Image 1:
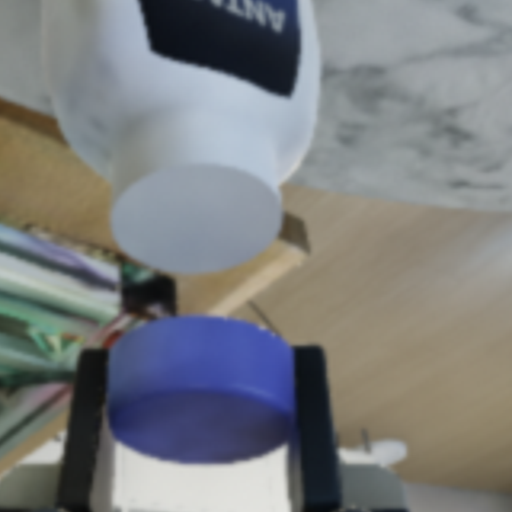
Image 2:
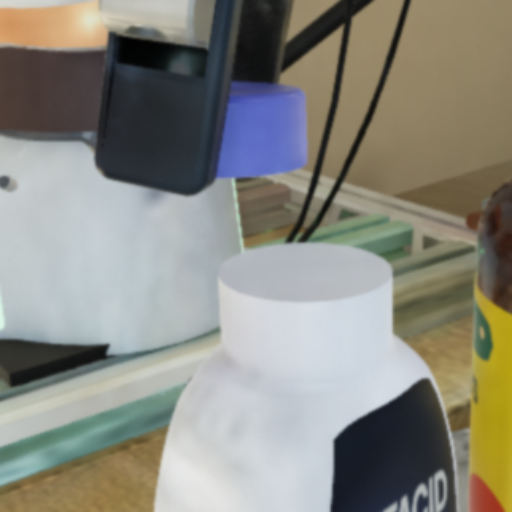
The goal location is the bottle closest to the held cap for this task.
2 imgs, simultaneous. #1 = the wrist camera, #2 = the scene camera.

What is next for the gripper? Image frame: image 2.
Swing the held cap's tail end 3° left and 4° toward the camera, pivoting on its leading end. Shift the held cap 18.5 mm right and 6.1 mm toward the camera. Then guide it straight on.
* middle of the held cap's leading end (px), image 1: [202, 365]
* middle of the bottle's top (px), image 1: [197, 224]
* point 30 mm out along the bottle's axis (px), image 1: [208, 356]
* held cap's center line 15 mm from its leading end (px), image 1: [201, 431]
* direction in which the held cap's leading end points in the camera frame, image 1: [0.02, -0.82, 0.57]
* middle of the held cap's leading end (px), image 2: [209, 162]
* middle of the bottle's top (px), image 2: [304, 269]
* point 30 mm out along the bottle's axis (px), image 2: [300, 124]
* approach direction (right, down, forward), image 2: [0.05, 0.96, 0.29]
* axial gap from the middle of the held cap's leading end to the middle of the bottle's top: 21.9 mm
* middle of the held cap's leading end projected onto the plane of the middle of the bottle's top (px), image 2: [214, 262]
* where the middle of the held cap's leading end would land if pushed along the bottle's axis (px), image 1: [195, 278]
